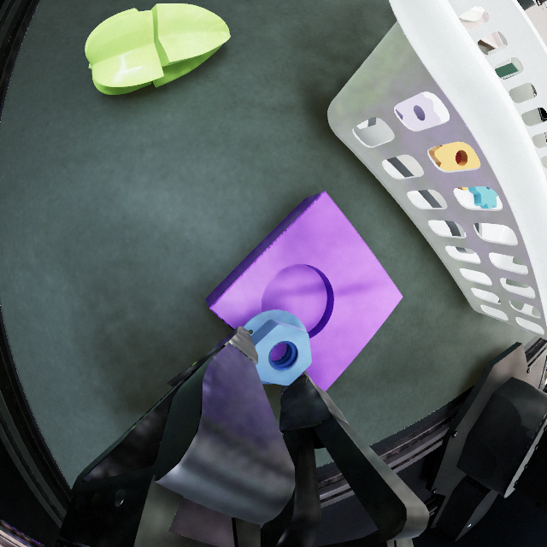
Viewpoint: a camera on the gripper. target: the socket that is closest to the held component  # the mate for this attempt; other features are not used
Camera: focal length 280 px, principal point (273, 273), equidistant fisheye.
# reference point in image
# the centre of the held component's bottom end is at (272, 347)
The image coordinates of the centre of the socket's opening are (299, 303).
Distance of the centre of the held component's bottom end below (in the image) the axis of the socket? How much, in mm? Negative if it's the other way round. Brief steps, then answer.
Leading end at (272, 347), socket at (299, 303)
Gap along the axis ≈ 12.4 mm
Pushed straight in, it lands at (264, 338)
Its miss has a component of 31.9 px toward the bottom of the picture
Scale that way ≈ 2.01 px/mm
Offset = 31.9 / 2.01 = 15.9 mm
Answer: +15.9
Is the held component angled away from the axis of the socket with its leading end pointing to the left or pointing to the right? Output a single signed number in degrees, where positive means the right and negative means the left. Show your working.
Leading end at (272, 347)
10 mm back along its center line: (281, 354)
If it were straight, that would be at (280, 355)
The difference has a component of 1.2 px to the right
At about 2.36 px/mm, that's 1.2 / 2.36 = 0.5 mm
Its tail end leans asin(0.5 / 10) = 3° that way, so its leading end points to the left
Answer: -3
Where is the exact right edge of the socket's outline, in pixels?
(334, 301)
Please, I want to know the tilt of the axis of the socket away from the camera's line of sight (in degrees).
26°
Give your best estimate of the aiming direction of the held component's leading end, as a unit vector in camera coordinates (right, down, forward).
[-0.36, -0.05, 0.93]
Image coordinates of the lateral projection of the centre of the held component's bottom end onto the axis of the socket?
(310, 309)
